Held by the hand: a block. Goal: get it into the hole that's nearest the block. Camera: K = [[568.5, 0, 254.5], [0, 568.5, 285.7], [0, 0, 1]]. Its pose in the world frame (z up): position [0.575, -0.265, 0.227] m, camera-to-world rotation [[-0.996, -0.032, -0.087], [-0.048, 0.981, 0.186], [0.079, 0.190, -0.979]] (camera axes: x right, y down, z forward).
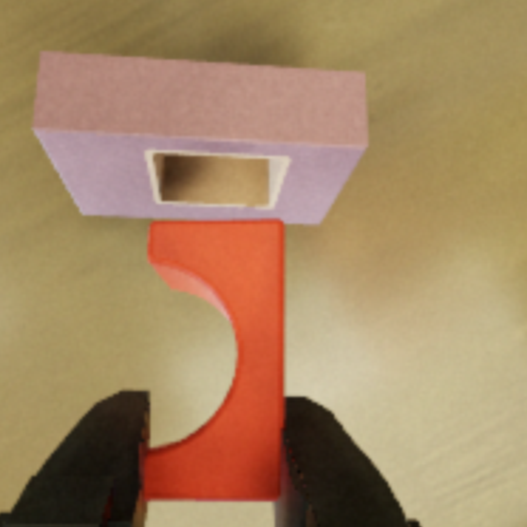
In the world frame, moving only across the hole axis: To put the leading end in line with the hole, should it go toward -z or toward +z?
-z

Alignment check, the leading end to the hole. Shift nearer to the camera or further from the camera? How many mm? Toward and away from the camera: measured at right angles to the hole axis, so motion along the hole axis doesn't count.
21.2 mm further

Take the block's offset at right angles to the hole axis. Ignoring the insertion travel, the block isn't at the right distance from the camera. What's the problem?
It's too close to the camera.

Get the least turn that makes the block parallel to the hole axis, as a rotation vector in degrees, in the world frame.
[1, 0, -1]

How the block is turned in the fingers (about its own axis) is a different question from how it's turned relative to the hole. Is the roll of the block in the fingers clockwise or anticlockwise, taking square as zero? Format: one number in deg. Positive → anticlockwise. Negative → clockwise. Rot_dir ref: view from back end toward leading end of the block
6

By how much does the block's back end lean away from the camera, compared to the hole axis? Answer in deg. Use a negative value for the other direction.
1

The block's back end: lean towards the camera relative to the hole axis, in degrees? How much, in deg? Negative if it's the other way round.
-1

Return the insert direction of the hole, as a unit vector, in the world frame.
[0.00, -0.91, -0.41]

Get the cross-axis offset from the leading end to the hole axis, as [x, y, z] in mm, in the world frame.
[1.4, 8.6, -19.4]

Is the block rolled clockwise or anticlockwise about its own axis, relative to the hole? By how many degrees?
7° anticlockwise

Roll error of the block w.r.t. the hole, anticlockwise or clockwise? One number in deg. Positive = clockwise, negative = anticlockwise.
-7

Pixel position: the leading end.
(222, 238)

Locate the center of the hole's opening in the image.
(216, 182)

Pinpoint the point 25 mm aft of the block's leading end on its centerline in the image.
(221, 340)

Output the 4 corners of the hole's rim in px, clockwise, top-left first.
(151, 152), (283, 159), (268, 206), (160, 201)

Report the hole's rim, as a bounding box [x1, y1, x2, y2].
[151, 152, 283, 206]

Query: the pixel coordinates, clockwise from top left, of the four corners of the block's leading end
(148, 218), (284, 217), (282, 253), (171, 254)

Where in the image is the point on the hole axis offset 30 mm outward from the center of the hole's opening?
(213, 283)

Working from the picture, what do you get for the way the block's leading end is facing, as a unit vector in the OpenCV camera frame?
[0.00, -0.98, 0.21]

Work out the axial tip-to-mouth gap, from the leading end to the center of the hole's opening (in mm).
23.6

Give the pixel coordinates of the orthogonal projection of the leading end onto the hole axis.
(214, 261)

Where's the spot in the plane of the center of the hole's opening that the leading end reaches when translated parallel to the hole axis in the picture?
(224, 149)
